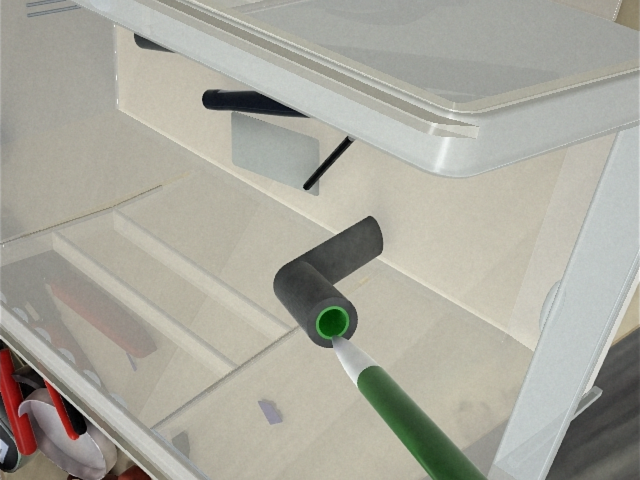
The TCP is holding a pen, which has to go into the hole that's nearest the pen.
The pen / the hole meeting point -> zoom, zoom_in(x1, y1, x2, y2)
zoom_in(290, 290, 390, 390)
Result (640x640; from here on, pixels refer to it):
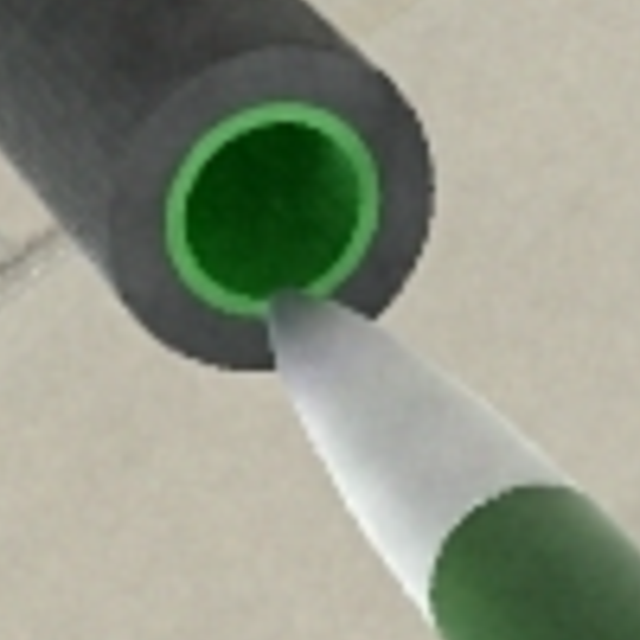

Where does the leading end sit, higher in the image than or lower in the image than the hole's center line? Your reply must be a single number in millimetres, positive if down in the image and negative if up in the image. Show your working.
Leading end at [278, 299], hole at [273, 210]
Gap along the axis ≈ 2.6 mm
Pushed straight in, it lands at [260, 279]
Its miss has a component of 67.6 px down in the image
Scale that way ≈ 19.62 px/mm
Offset = 67.6 / 19.62 = 3.4 mm
Answer: 3.4
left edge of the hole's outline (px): [183, 221]
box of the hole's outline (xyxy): [184, 121, 361, 298]
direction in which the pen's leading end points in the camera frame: [-0.30, -0.24, 0.92]
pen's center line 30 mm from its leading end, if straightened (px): [512, 562]
